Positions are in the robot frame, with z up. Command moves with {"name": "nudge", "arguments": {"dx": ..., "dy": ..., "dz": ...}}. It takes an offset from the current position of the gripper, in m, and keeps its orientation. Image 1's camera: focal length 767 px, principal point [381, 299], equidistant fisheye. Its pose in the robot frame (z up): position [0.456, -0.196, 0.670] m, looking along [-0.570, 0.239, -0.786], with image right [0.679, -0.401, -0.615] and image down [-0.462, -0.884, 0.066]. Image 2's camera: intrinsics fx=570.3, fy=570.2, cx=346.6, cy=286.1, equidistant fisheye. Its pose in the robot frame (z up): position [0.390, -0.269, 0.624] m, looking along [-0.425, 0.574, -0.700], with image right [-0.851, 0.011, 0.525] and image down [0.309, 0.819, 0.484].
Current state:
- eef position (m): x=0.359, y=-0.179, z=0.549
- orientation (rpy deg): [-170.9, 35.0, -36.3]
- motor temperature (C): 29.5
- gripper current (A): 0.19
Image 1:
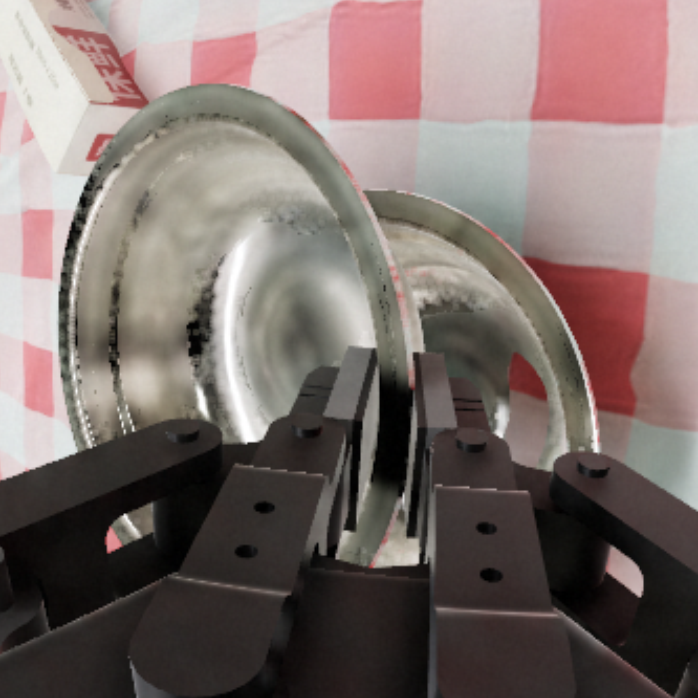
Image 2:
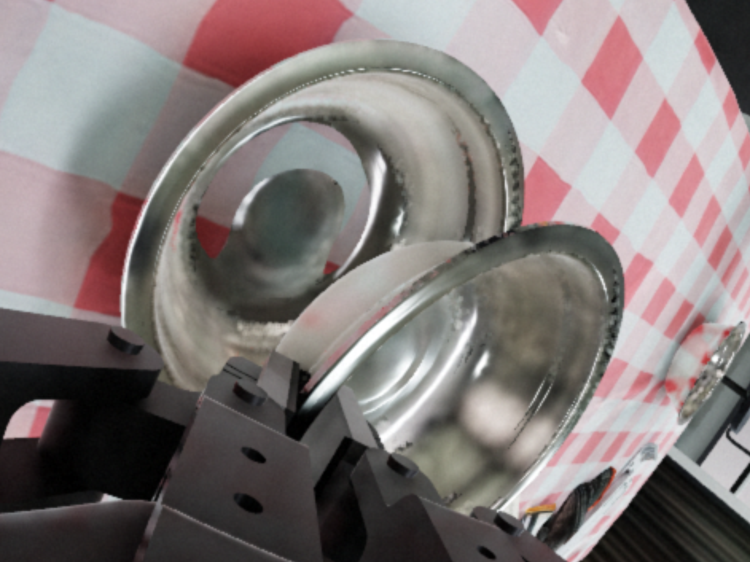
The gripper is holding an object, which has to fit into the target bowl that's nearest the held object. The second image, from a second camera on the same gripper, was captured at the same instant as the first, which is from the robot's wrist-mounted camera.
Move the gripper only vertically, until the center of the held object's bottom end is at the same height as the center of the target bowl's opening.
{"name": "nudge", "arguments": {"dx": 0.000, "dy": 0.000, "dz": -0.004}}
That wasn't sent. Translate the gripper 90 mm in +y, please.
{"name": "nudge", "arguments": {"dx": 0.000, "dy": 0.090, "dz": 0.000}}
